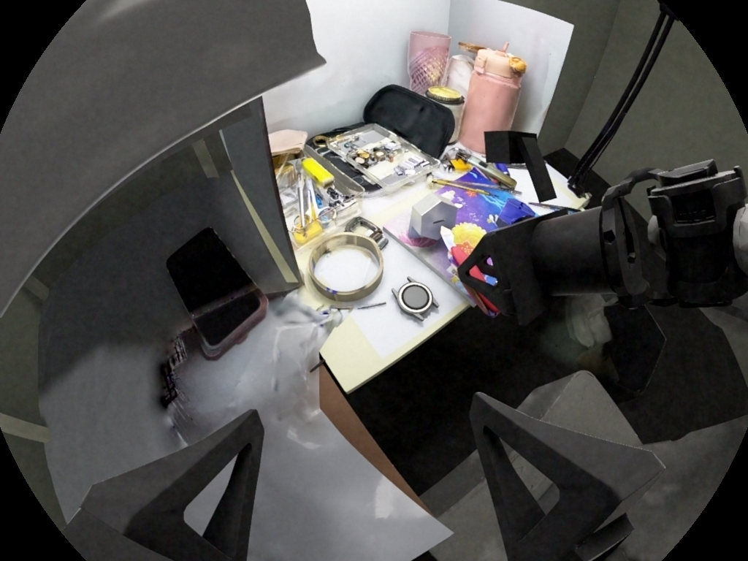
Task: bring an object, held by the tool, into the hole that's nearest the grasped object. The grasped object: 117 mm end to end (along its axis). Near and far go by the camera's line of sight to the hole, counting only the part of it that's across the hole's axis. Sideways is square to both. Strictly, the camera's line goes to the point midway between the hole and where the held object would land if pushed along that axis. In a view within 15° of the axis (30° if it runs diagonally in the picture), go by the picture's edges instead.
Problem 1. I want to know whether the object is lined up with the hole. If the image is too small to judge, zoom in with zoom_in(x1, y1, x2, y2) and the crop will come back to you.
zoom_in(390, 190, 490, 290)
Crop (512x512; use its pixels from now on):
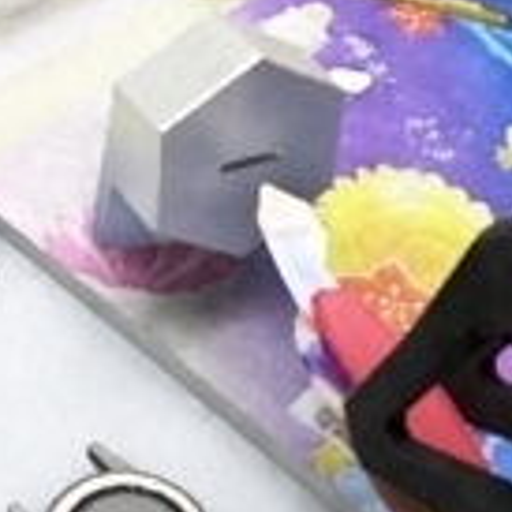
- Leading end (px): [263, 185]
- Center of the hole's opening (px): [251, 161]
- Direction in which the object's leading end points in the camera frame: [-0.39, -0.82, 0.43]
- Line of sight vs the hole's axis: 45 degrees
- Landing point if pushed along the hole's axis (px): [256, 178]
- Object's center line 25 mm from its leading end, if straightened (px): [321, 249]
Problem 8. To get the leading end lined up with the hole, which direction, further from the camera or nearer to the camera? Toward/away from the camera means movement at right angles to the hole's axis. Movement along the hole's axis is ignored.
Nearer
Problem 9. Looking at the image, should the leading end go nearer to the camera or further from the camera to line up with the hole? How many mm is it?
Nearer, 4.9 mm
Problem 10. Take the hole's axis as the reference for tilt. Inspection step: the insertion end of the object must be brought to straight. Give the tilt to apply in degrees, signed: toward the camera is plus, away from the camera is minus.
-15°
